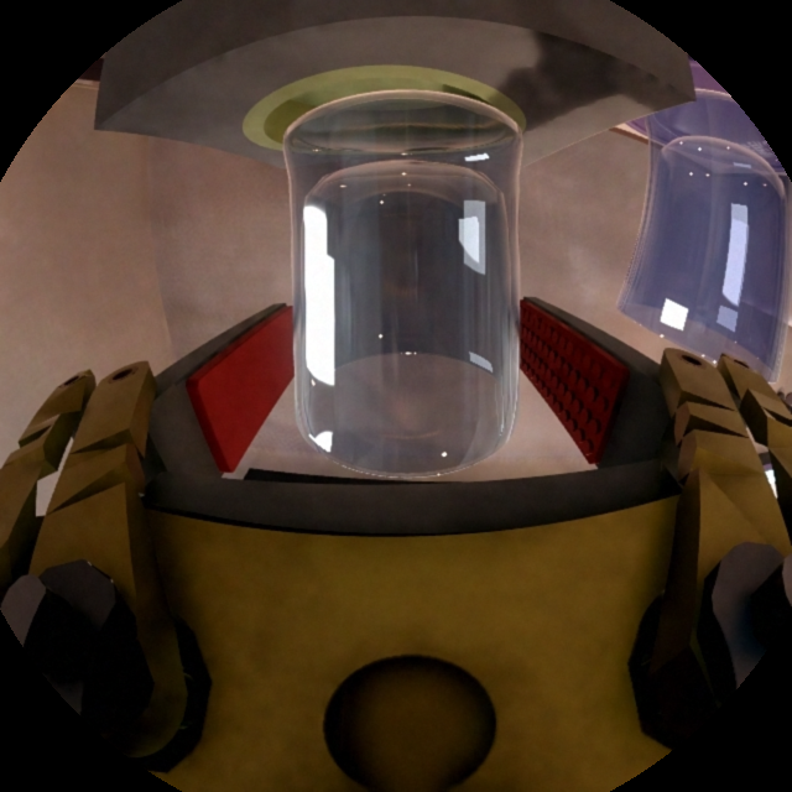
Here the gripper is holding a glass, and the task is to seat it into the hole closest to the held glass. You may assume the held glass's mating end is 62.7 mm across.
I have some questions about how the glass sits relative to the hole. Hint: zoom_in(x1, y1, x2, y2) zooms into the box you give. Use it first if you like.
zoom_in(110, 0, 560, 450)
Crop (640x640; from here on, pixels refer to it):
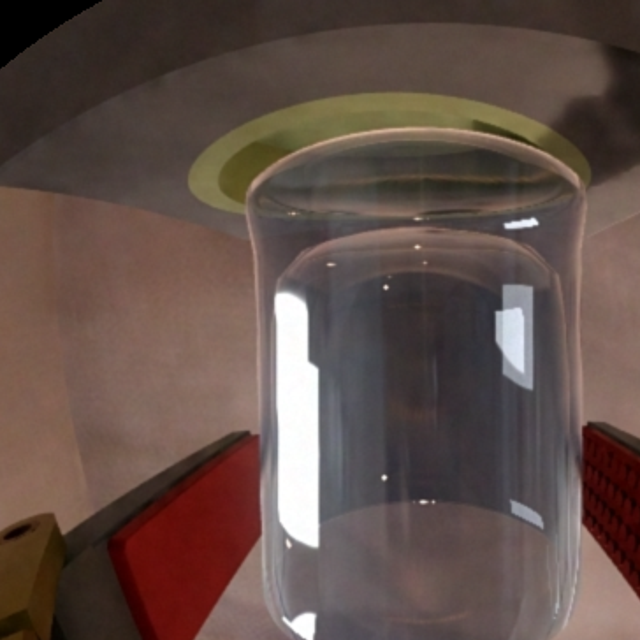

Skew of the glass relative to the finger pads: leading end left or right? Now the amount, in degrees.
Right, 1°

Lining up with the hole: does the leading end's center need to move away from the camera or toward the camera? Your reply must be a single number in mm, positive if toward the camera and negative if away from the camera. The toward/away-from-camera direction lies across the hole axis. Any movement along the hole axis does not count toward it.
-0.9

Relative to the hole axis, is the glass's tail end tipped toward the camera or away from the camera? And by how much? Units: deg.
0°

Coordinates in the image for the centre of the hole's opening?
(389, 179)

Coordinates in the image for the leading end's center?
(416, 185)

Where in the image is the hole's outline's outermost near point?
(382, 110)

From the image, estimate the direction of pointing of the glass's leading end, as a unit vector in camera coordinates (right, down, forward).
[-0.02, -0.85, -0.52]

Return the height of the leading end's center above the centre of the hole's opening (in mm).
1.7 mm

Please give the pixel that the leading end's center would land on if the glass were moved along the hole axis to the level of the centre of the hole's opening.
(416, 178)

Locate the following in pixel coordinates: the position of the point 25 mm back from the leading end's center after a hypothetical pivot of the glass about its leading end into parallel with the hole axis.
(416, 304)
